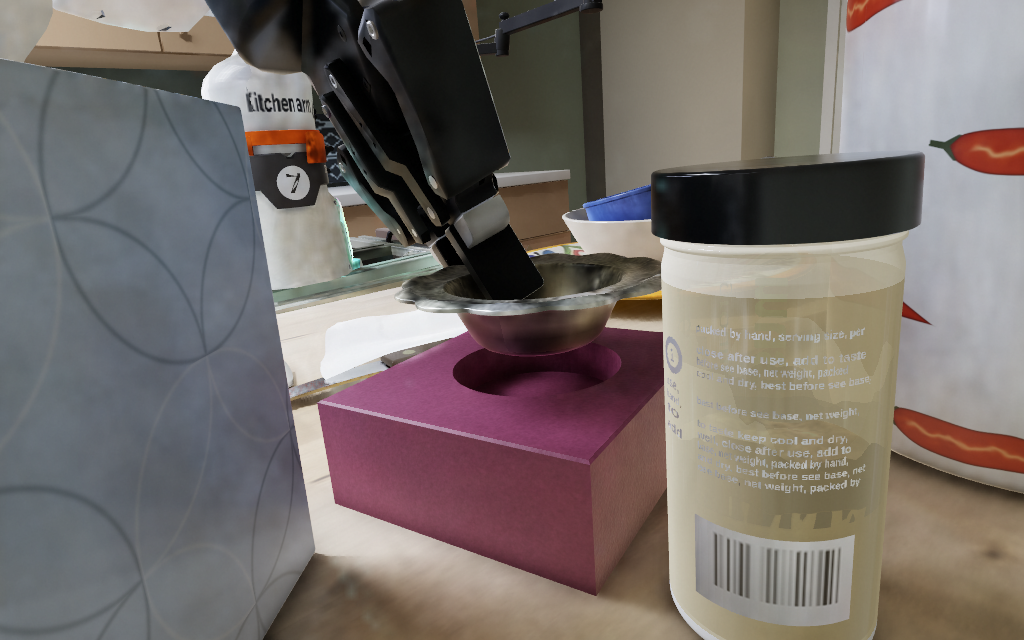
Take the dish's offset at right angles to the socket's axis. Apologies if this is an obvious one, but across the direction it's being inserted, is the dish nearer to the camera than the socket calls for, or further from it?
nearer
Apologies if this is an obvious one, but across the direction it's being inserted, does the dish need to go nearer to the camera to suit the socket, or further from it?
further
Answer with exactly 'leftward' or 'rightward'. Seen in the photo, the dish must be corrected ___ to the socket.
leftward
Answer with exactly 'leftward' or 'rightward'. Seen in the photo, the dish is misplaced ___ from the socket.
rightward
